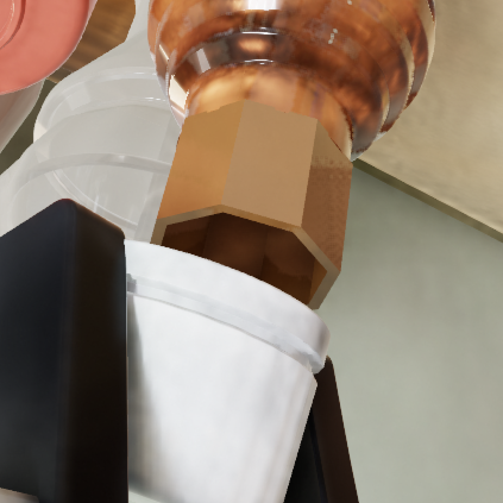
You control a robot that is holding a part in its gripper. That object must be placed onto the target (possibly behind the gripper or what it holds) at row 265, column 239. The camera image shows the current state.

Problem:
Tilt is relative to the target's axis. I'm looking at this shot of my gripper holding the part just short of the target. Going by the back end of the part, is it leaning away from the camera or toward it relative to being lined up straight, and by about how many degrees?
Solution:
Away from the camera, 16°

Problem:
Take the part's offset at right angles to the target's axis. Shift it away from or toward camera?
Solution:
Away

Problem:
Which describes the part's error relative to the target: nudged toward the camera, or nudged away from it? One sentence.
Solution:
It's nudged toward the camera.

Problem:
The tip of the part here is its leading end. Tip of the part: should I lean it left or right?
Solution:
Left.

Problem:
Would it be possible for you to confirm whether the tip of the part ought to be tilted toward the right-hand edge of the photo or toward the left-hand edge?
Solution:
It ought to be tilted toward the left-hand edge.

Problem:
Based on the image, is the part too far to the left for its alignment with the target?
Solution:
Yes

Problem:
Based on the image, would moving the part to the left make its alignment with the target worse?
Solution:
Yes

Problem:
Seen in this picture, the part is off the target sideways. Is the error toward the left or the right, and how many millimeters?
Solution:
Toward the left, 5 mm
